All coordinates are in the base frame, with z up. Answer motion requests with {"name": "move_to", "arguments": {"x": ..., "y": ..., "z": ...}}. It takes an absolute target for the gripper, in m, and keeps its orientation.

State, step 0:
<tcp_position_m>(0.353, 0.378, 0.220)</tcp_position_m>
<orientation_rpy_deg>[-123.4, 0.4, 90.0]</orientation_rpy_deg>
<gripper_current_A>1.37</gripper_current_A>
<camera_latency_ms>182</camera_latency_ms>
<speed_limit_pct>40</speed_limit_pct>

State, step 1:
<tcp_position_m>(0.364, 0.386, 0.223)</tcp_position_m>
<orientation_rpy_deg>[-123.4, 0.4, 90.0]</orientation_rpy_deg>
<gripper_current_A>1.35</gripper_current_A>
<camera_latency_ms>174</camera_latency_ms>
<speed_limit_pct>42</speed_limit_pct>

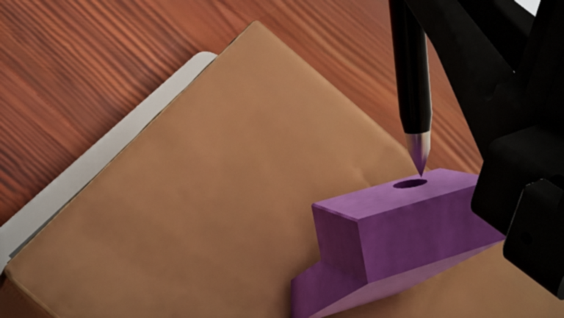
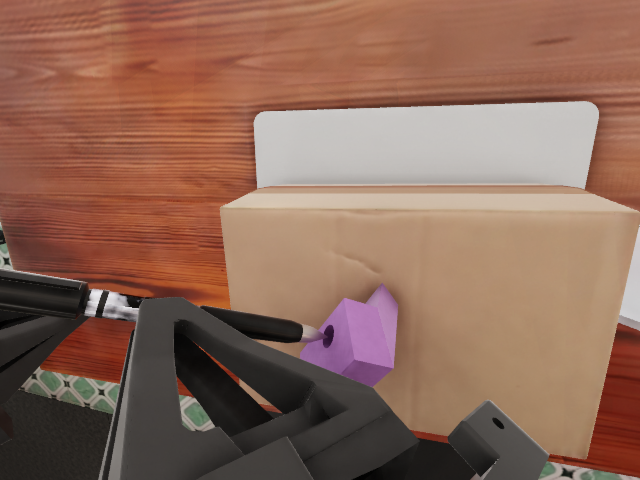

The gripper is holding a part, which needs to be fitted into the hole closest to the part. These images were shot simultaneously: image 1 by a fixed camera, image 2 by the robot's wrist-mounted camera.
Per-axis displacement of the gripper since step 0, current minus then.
(0.011, 0.008, 0.003)
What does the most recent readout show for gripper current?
1.35 A
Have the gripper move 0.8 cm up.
{"name": "move_to", "arguments": {"x": 0.364, "y": 0.386, "z": 0.231}}
